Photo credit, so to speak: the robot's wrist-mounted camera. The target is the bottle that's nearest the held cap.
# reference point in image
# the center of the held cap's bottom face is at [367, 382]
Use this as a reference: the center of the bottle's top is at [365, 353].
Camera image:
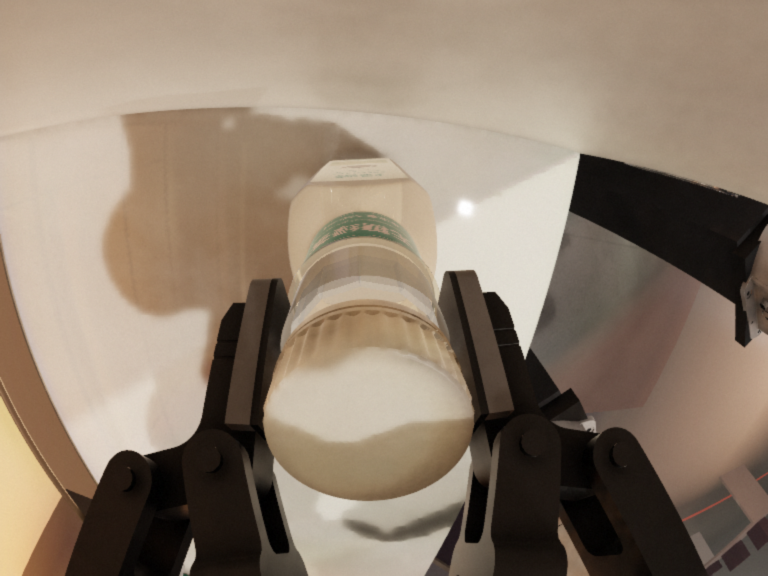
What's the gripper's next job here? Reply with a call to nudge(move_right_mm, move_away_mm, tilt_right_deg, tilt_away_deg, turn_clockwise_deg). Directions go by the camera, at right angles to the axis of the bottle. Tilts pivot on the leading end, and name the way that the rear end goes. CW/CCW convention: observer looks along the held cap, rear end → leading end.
nudge(-0.2, -5.9, 0, 5, 0)
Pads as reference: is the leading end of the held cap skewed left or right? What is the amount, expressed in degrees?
0°
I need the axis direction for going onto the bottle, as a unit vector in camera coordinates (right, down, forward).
[-0.06, -0.41, 0.91]
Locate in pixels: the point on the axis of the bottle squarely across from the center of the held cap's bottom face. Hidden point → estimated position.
[366, 362]
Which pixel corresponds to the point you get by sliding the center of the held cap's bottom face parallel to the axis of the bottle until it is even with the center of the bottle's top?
[367, 373]
